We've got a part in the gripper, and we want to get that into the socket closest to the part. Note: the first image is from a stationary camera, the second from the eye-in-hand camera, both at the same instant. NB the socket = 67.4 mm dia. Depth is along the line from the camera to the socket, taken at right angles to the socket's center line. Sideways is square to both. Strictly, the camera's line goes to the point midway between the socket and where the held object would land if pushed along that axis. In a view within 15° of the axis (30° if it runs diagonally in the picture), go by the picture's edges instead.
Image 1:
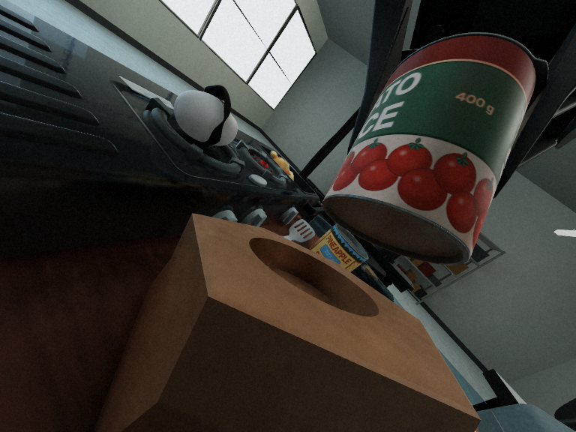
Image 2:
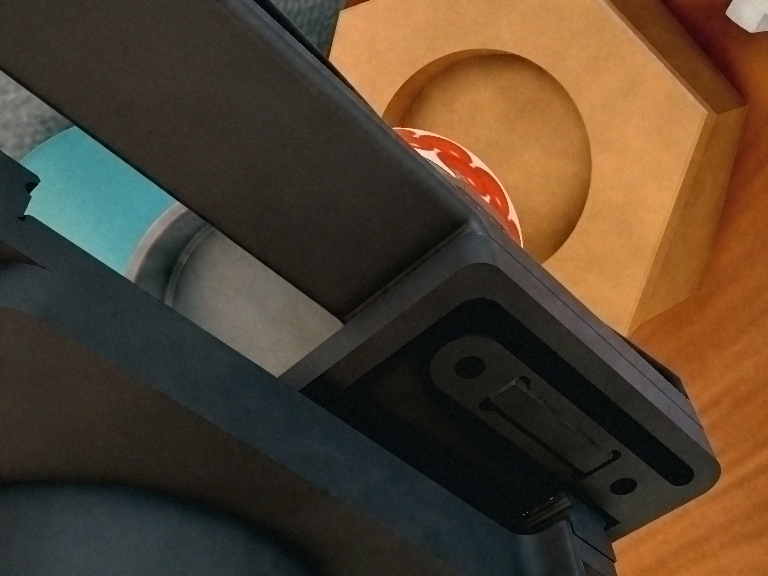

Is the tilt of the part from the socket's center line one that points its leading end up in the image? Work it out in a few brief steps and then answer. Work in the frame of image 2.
Leading end at (401, 250)
50 mm back along its center line: (338, 305)
If it were straight, that would be at (303, 276)
The difference has a component of 34.0 px down in the image
At about 4.67 px/mm, that's 34.0 / 4.67 = 7.3 mm
Its rear end leans asin(7.3 / 50) = 8° that way, so its leading end points up in the image
So: Yes

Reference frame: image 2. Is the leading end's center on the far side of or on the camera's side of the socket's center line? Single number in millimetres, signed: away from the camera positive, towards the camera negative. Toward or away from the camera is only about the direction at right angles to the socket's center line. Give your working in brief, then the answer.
Image 2: leading end at (401, 250), socket at (474, 168)
Image 1: leading end at (381, 232), socket at (311, 268)
Let g be the gap along the axis, d the offset away from image 2's camera, and s the offset downward in image 2
s ≈ 18.7 mm
In image 2 it looks 20.6 mm out along the axis: 0.35 g + 0.93 d - 0.1 s = 20.6
In image 1 it looks 31.8 mm out along the axis: 0.97 g - 0.16 d + 0.15 s = 31.8
Solving: g = 31.9 mm, d = 12.2 mm
So: 12.2

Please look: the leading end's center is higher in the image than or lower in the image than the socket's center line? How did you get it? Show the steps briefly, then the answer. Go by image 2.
Leading end at (401, 250), socket at (474, 168)
Gap along the axis ≈ 31.7 mm
Pushed straight in, it lands at (446, 238)
Its miss has a component of 63.8 px down in the image
Scale that way ≈ 3.42 px/mm
Offset = 63.8 / 3.42 = 18.7 mm
So: Lower

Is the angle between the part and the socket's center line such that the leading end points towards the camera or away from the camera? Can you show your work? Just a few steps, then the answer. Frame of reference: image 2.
Leading end at (401, 250)
50 mm back along its center line: (338, 305)
If it were straight, that would be at (303, 276)
The difference has a component of 26.9 px towards the camera
At about 4.01 px/mm, that's 26.9 / 4.01 = 6.7 mm
Its rear end leans asin(6.7 / 50) = 8° that way, so its leading end points away from the camera
So: Away
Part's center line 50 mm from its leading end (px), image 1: (420, 149)
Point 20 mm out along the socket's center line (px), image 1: (329, 233)
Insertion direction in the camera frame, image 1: [-0.44, 0.90, 0.04]
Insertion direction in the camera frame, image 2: [0.44, -0.15, 0.89]
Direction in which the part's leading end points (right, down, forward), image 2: [0.29, -0.27, 0.92]
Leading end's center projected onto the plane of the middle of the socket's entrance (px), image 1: (352, 289)
